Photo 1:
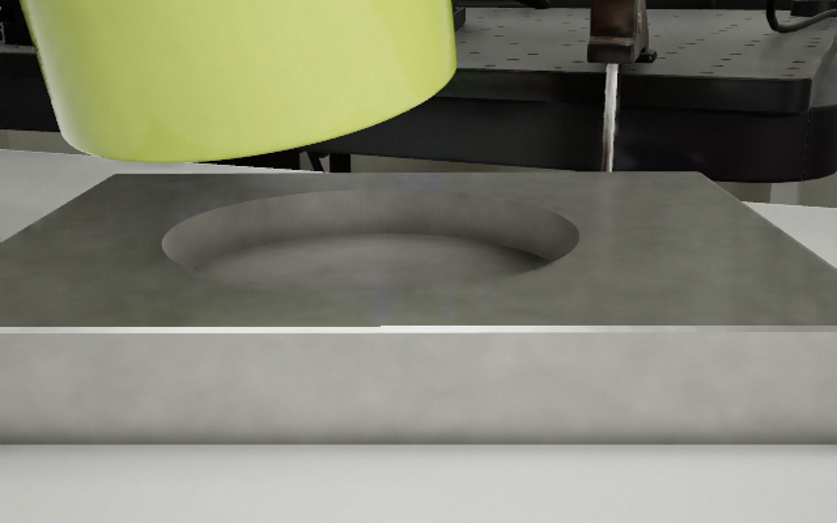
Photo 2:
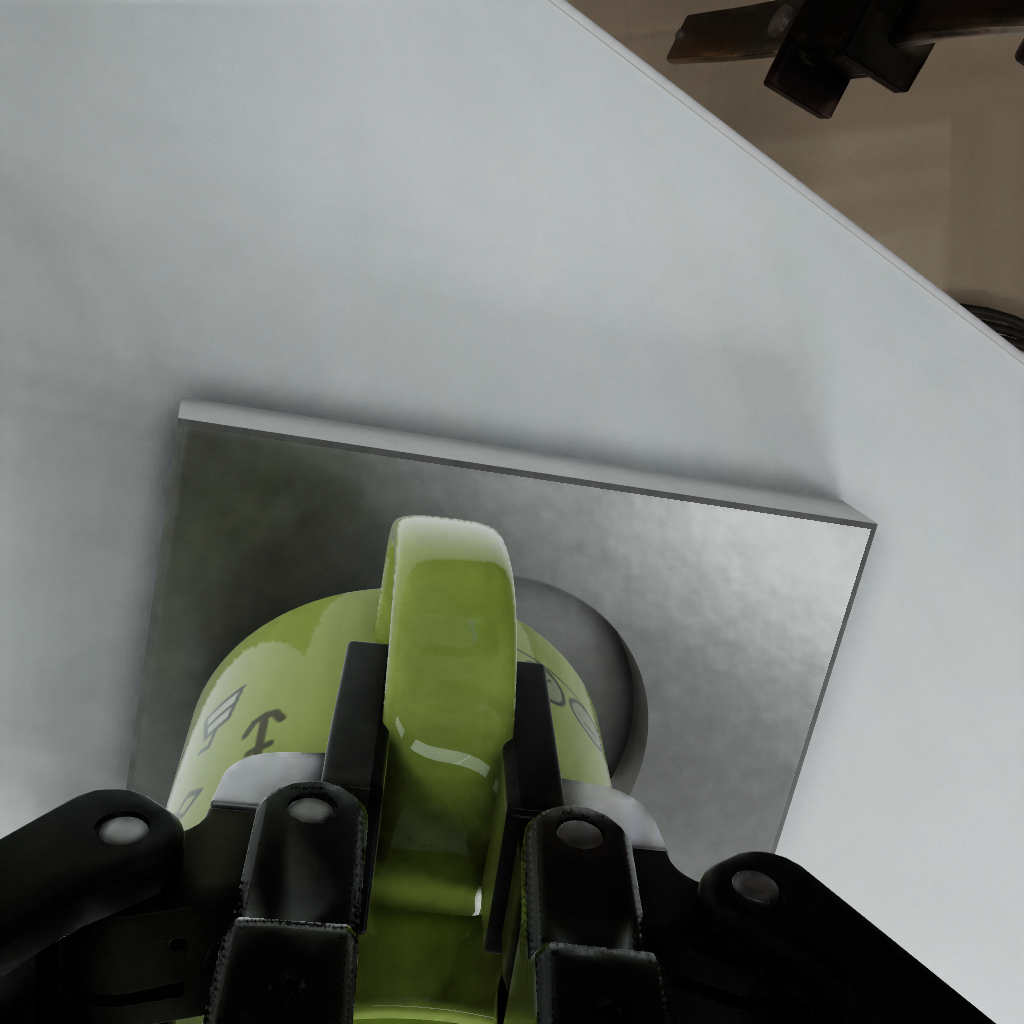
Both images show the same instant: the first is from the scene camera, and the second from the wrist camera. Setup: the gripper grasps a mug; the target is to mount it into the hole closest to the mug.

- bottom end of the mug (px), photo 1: (262, 89)
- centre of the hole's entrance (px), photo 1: (372, 230)
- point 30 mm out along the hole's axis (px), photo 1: (369, 85)
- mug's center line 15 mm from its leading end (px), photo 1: (248, 18)
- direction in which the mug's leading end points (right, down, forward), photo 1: [0.13, 0.88, 0.45]
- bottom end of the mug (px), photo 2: (397, 759)
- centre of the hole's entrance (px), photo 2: (472, 745)
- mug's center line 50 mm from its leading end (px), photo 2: (388, 955)
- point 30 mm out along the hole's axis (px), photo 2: (498, 816)
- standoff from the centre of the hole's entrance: 28.4 mm
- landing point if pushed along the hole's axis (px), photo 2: (381, 696)
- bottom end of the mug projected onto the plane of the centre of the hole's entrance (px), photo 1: (268, 219)
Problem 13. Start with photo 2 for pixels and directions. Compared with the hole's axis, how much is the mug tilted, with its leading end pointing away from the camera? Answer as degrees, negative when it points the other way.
-7
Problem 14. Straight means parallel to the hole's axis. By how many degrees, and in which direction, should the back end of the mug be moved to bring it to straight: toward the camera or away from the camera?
7°, toward the camera
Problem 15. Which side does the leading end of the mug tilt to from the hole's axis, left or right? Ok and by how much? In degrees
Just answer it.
right, 11°
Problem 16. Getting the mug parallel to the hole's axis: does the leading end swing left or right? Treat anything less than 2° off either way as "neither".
left
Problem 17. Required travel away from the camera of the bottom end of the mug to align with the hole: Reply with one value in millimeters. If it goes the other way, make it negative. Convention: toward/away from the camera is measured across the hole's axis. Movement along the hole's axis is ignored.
19.8
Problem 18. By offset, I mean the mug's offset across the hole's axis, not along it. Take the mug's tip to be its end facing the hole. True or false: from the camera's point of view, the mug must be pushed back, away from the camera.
True
